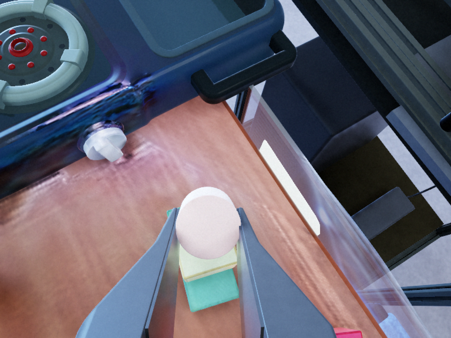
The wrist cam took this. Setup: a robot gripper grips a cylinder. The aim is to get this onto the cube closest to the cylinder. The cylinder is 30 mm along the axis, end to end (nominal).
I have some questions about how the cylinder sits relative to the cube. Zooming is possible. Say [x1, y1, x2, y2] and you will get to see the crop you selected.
[100, 120, 270, 290]
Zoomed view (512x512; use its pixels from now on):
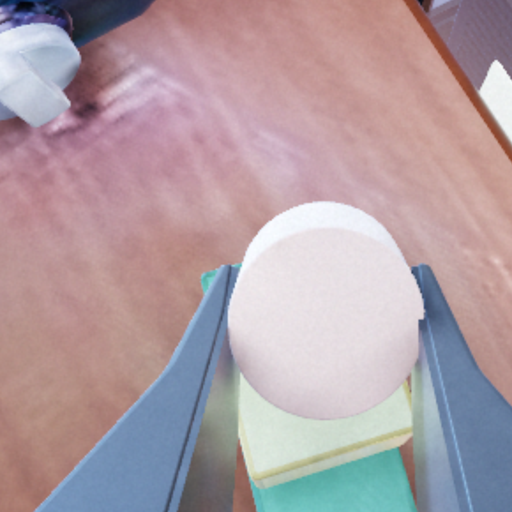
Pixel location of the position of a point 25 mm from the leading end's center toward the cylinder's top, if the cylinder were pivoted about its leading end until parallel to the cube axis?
[329, 246]
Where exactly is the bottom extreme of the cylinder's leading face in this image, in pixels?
[321, 366]
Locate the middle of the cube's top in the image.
[314, 374]
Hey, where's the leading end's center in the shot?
[323, 284]
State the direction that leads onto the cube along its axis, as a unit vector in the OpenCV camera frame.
[-0.08, 0.35, 0.93]
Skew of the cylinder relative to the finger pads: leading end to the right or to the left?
left
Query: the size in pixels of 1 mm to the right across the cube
5.7
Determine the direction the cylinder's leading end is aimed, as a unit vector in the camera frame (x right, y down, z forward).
[-0.07, -0.07, 1.00]
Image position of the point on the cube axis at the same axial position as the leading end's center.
[316, 364]
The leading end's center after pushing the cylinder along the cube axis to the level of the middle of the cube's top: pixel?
[321, 297]
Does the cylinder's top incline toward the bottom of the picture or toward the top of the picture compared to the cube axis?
down
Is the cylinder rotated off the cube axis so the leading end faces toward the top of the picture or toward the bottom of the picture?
up
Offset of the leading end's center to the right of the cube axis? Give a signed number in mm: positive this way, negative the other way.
+1
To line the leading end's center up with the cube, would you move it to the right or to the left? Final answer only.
left
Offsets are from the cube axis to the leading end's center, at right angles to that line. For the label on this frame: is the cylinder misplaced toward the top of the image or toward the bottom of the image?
Top
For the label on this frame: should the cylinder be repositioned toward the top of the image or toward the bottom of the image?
Bottom
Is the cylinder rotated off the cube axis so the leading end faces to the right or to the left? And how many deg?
0°
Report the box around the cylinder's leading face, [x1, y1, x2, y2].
[240, 201, 406, 366]
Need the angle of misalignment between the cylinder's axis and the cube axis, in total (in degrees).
24°
